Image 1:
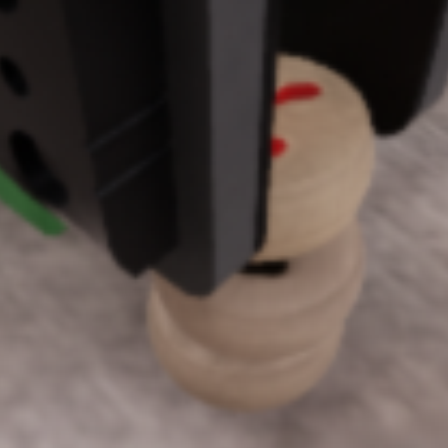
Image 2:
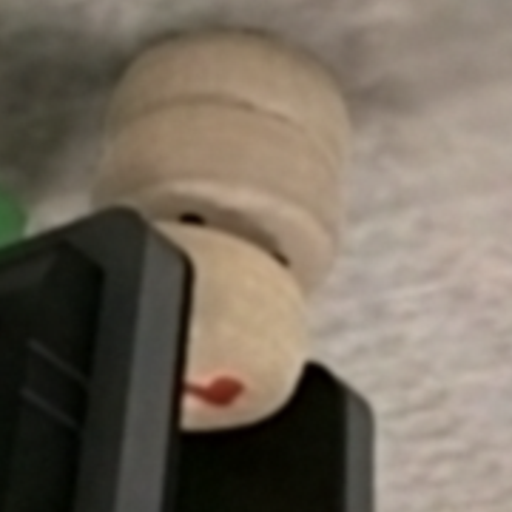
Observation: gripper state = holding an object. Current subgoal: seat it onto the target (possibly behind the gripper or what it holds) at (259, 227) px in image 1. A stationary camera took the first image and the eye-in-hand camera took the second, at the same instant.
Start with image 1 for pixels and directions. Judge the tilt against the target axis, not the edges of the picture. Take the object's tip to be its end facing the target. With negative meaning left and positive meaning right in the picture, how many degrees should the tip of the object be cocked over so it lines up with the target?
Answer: -3°
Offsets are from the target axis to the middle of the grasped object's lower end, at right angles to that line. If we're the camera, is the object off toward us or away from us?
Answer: away from us
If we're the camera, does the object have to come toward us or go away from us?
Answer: toward us
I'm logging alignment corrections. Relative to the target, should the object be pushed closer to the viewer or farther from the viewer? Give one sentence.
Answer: It should be pushed closer to the viewer.
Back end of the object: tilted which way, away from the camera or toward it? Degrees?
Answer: Away from the camera, 2°
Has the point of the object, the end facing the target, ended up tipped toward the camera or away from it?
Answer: Toward the camera
